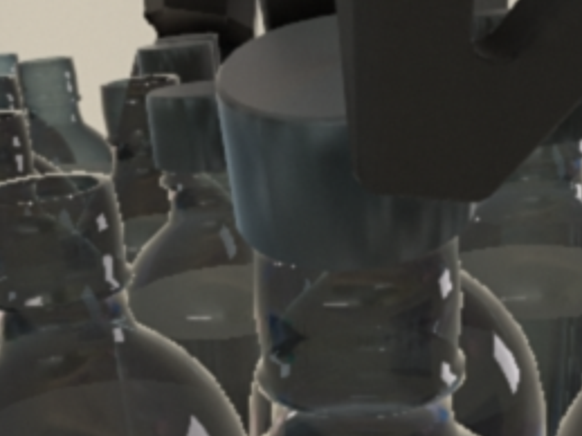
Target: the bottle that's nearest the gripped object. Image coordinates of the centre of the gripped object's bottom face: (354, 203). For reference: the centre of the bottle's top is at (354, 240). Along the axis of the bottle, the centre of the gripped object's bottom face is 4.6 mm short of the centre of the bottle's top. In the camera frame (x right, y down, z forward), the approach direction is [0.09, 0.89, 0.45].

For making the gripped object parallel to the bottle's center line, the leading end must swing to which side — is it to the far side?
No
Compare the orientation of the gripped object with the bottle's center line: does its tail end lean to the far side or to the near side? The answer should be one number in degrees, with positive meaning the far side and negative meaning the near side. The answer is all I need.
-16
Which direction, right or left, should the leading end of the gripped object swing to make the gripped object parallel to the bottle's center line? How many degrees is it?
Left, 1 degree
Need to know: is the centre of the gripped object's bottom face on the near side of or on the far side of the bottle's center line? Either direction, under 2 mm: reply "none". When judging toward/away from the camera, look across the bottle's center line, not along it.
none
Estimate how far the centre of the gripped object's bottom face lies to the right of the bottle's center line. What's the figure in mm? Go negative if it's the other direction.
+0.2
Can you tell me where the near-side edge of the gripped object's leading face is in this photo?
(357, 270)
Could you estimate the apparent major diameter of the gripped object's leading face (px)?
241 px
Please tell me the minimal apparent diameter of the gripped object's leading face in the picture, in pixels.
122 px
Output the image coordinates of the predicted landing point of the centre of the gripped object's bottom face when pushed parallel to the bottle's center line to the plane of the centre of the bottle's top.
(355, 241)
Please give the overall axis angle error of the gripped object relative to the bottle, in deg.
16 degrees
